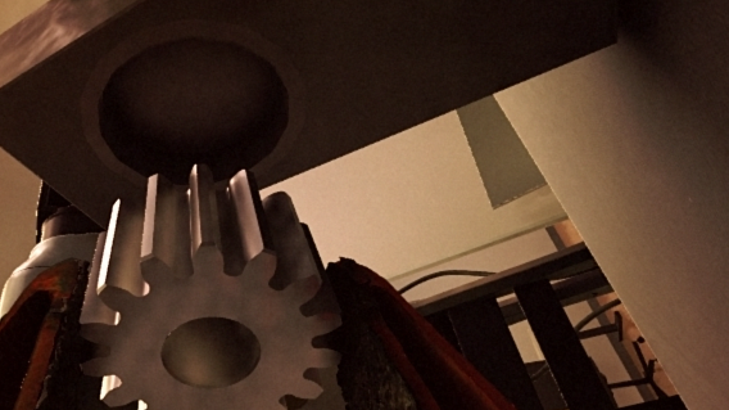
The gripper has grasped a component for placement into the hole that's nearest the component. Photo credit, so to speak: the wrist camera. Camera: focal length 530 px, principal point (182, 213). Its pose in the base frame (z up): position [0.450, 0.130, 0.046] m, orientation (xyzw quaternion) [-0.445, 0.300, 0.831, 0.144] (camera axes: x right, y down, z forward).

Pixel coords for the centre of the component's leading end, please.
(204, 259)

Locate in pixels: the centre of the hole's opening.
(193, 121)

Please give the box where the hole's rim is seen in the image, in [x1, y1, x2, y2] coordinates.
[98, 37, 288, 184]

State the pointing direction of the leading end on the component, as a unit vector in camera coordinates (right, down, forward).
[-0.01, -0.52, 0.86]

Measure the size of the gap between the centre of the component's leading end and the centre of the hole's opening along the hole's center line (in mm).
40.1

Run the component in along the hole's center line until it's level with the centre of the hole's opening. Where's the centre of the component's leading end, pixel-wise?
(195, 123)

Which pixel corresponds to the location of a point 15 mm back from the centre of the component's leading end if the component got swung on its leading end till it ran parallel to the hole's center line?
(208, 328)

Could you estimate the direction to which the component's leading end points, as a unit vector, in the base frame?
[-0.29, 0.94, 0.18]

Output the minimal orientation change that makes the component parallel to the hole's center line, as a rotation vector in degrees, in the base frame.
[-10, 0, -17]

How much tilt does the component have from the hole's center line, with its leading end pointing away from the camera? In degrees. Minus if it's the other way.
20

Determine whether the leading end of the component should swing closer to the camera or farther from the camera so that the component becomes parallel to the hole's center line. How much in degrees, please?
20° closer

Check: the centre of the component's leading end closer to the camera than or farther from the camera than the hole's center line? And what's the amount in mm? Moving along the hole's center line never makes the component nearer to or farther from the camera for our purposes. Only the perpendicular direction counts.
0.7 mm farther

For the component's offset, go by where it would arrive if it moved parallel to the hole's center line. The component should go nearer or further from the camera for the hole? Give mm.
Nearer, 0.7 mm.

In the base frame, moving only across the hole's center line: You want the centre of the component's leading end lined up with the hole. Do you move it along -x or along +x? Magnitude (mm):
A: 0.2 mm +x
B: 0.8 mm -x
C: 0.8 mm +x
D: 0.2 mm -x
C
